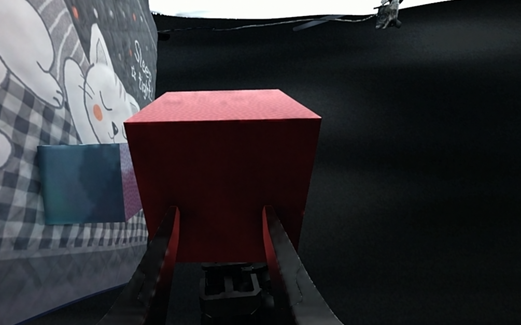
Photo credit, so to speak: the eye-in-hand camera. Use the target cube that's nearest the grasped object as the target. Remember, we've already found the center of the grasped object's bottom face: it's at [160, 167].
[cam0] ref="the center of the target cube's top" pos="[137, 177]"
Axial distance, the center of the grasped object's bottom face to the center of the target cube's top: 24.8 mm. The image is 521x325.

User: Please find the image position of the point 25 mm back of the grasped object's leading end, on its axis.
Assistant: [192, 167]

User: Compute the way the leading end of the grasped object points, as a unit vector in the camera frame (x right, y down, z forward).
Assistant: [-1.00, 0.02, 0.02]

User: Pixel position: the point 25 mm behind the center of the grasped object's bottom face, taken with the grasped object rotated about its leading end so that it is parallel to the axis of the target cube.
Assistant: [192, 167]

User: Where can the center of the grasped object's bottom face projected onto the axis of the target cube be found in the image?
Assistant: [165, 177]

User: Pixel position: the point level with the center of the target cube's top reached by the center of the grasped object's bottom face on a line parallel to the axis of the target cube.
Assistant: [129, 168]

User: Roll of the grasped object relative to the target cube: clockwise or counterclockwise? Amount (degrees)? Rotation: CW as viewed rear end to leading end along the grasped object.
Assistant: 20.4° counterclockwise

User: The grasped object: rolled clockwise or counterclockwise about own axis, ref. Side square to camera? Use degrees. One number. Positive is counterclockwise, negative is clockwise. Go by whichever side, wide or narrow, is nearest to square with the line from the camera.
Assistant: 26.0

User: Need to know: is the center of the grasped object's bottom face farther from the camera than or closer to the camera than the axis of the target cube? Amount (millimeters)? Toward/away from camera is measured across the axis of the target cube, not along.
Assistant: Hard to tell from this view: somewhere between 19.0 mm closer and 8.0 mm closer. I'd look again from closer, or from another side.
